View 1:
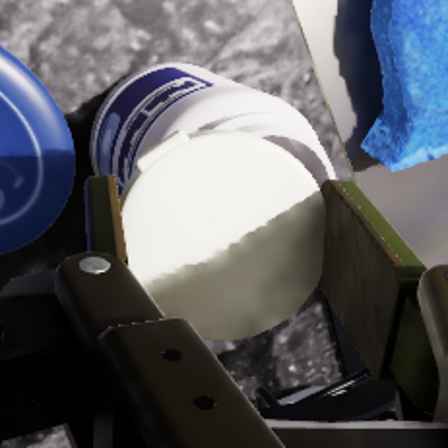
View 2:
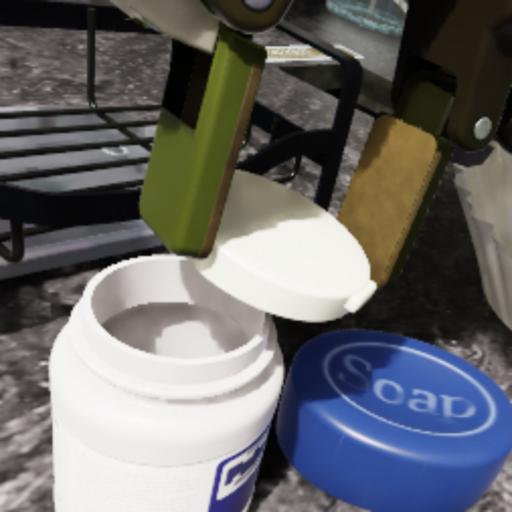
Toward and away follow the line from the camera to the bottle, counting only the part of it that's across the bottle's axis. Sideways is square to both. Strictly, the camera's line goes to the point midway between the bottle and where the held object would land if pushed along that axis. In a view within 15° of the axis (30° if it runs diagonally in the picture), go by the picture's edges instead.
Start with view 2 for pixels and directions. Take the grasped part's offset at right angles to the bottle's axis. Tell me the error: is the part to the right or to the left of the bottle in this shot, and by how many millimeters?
To the right, 15.4 millimeters
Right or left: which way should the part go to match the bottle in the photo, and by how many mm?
Left, 15.4 mm
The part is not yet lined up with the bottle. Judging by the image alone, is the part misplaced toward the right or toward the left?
Toward the right
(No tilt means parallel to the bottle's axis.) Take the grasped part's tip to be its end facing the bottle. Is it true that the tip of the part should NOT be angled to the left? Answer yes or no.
yes
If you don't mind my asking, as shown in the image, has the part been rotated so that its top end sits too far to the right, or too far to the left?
Its top end sits 15° too far to the right.
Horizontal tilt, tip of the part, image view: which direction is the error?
Left
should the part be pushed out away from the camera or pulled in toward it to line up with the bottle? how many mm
pulled in toward the camera, 7.4 mm
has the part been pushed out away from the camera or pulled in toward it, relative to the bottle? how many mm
pushed out away from the camera, 7.4 mm
